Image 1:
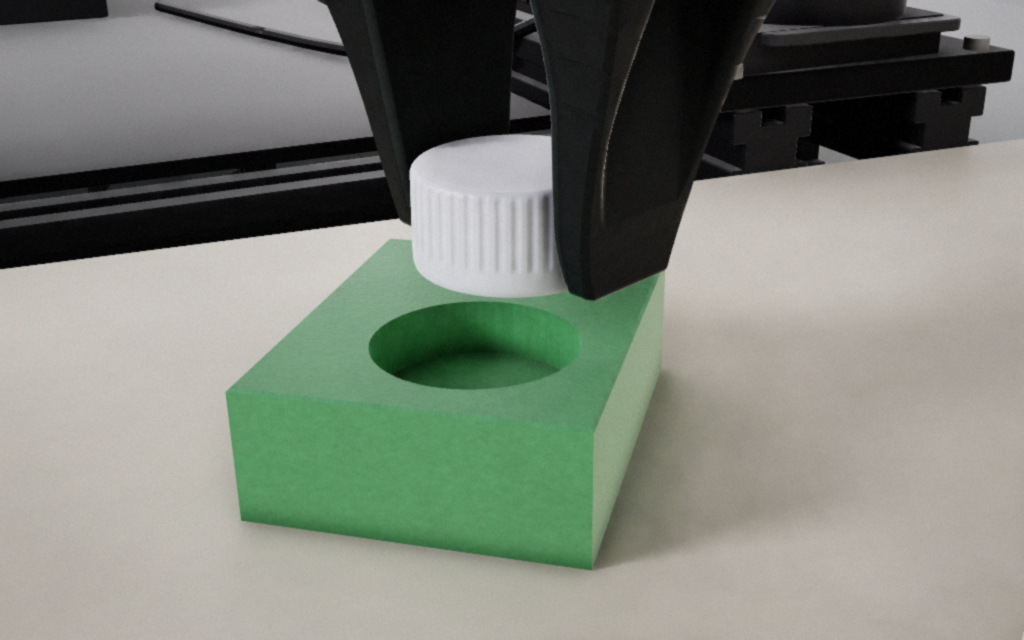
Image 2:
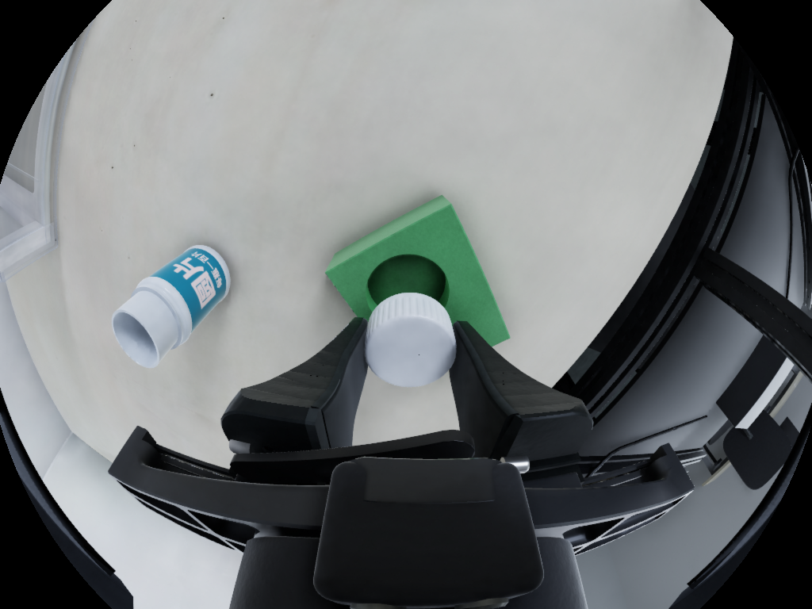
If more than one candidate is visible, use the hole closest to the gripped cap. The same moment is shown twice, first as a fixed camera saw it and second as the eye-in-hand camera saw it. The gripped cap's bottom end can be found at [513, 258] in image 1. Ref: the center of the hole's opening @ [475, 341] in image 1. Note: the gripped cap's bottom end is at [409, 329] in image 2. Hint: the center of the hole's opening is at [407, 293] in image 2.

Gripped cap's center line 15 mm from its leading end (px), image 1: [512, 178]
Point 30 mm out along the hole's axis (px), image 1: [470, 178]
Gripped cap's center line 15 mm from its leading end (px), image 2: [410, 350]
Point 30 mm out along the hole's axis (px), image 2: [411, 332]
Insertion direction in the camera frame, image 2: [-0.04, -0.50, 0.87]
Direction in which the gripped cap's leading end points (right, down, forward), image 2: [-0.02, -0.48, 0.88]
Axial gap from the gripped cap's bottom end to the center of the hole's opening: 12.8 mm
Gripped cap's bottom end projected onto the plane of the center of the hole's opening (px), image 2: [408, 313]
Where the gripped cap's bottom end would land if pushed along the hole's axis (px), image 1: [514, 324]

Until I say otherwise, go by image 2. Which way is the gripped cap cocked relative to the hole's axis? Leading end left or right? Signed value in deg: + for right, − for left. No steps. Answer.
1

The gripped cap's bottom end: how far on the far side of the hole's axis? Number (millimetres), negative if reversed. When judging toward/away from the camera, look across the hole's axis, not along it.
10.4

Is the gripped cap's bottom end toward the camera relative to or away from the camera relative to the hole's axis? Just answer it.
Away

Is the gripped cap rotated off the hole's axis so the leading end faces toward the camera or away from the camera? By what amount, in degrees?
Away, 1 degree
